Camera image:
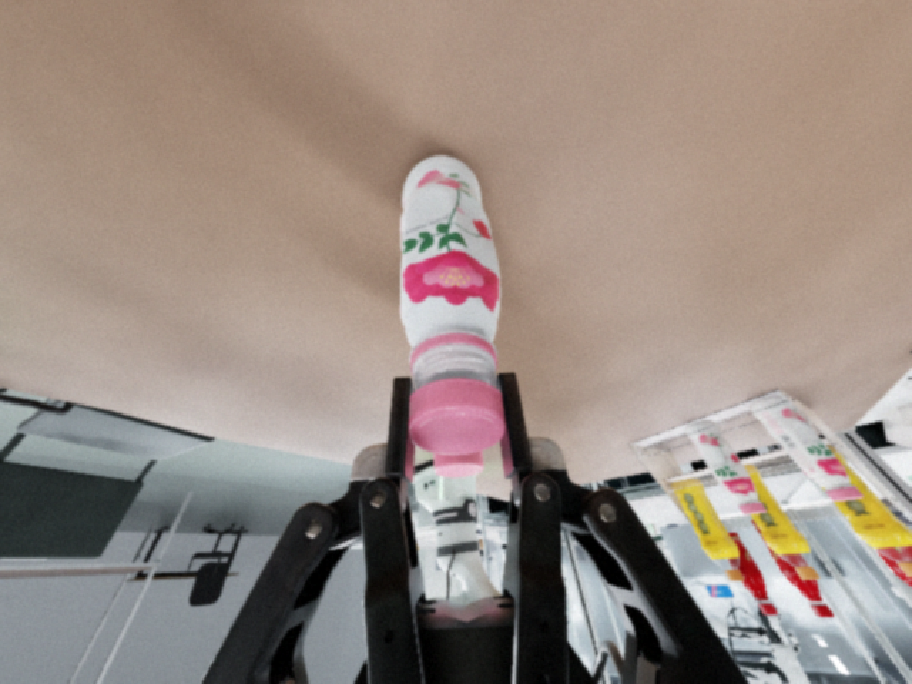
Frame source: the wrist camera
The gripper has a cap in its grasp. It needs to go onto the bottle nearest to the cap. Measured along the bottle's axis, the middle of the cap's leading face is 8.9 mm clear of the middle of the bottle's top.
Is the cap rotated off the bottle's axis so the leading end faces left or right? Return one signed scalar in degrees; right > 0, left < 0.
1

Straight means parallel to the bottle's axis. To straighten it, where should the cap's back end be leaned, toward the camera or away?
It should be leaned away from the camera.

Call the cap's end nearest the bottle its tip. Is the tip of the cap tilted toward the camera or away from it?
away
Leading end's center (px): [455, 408]
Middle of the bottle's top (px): [455, 389]
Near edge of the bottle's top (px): [454, 367]
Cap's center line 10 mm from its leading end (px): [457, 430]
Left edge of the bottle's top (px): [416, 392]
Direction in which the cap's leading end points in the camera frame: [-0.04, -0.70, 0.71]
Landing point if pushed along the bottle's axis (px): [454, 389]
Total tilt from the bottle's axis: 6 deg
